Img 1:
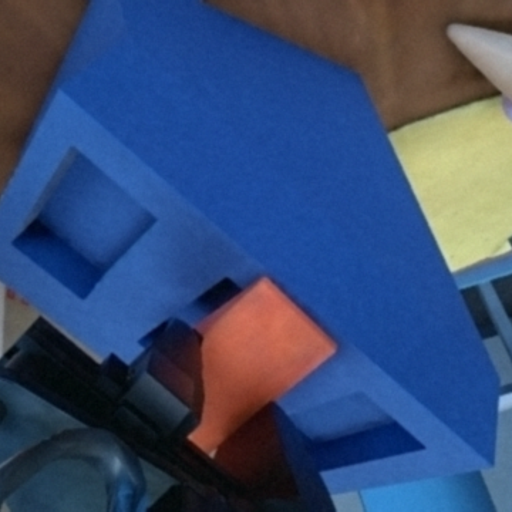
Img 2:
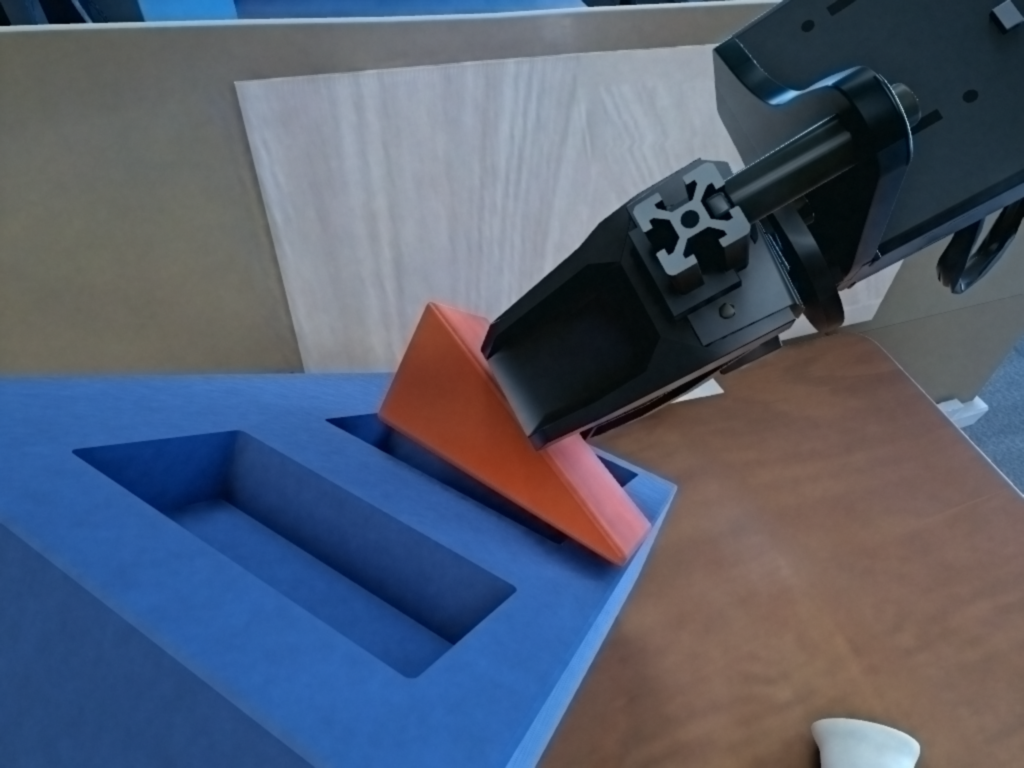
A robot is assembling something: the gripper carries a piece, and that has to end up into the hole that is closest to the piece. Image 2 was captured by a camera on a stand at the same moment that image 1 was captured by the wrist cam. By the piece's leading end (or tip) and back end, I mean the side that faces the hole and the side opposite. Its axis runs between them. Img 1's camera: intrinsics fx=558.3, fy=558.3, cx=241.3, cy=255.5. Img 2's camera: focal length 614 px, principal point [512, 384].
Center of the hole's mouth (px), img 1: [212, 342]
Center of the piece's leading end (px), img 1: [240, 347]
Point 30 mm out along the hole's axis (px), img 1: [170, 420]
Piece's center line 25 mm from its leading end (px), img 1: [207, 413]
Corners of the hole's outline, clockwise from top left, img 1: [135, 341], [226, 276], [305, 343], [201, 392]
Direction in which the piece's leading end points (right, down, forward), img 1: [0.35, -0.58, 0.73]
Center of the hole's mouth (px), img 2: [466, 466]
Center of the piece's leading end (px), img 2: [515, 479]
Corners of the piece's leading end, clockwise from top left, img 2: [373, 417], [438, 413], [646, 535], [623, 572]
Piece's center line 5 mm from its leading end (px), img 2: [525, 458]
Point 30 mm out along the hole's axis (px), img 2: [512, 343]
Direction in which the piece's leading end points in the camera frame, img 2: [-0.43, 0.89, 0.15]
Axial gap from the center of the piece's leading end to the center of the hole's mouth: 4.1 mm
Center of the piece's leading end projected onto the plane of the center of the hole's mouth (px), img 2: [508, 496]
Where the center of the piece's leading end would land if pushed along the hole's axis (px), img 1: [245, 337]
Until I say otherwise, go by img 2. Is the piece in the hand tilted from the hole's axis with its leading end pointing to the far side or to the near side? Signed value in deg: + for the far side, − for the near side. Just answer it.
-0.9
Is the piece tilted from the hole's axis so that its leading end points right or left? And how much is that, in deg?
Left, 4.7°
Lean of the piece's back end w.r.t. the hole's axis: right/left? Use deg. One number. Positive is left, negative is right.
-4.7
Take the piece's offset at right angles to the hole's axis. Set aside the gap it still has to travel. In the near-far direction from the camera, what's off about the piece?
It's too near the camera.
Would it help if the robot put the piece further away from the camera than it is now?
Yes
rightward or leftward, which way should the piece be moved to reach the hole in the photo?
leftward
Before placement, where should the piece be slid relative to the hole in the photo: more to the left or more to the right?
It should be slid more to the left.
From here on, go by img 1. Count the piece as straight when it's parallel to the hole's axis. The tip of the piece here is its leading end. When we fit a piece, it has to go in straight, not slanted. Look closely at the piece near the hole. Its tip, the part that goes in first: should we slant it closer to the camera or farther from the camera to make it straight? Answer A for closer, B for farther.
A
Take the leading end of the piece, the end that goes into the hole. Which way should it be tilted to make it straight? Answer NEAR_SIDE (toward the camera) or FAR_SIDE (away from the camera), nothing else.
NEAR_SIDE
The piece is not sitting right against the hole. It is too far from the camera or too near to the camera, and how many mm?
Too near to the camera, by 10.7 mm.
